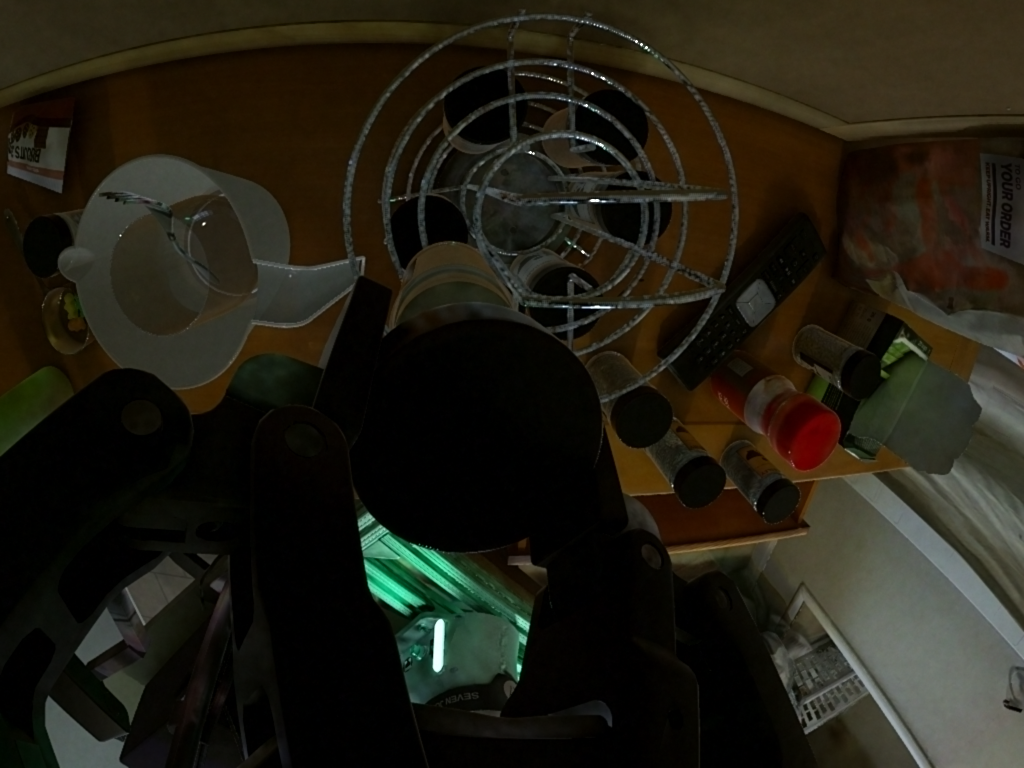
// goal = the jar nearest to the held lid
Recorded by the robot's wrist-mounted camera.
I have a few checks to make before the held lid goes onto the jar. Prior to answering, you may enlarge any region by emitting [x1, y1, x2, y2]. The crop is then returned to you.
[220, 230, 650, 660]
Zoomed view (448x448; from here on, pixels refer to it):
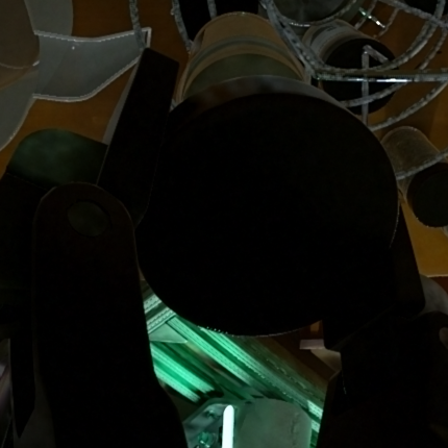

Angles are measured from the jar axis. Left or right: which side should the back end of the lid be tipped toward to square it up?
Left

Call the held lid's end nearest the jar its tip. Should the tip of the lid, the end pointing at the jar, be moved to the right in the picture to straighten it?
Yes

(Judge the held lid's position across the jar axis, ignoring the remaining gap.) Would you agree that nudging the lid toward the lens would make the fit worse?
Yes

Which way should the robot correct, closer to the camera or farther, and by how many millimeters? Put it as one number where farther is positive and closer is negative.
+6 mm

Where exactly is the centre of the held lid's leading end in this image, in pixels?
(257, 197)

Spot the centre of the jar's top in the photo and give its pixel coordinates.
(245, 107)

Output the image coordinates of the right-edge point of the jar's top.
(304, 100)

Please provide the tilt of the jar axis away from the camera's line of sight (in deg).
17°

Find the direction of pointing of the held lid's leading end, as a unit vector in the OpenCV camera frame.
[-0.27, -0.36, 0.89]

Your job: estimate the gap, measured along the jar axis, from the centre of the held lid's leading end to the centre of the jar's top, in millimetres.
72 mm

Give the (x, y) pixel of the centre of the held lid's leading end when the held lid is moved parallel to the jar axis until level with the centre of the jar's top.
(243, 90)

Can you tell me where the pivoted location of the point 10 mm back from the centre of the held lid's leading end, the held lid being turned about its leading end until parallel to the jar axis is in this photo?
(261, 225)

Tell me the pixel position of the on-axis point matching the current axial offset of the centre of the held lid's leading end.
(261, 223)
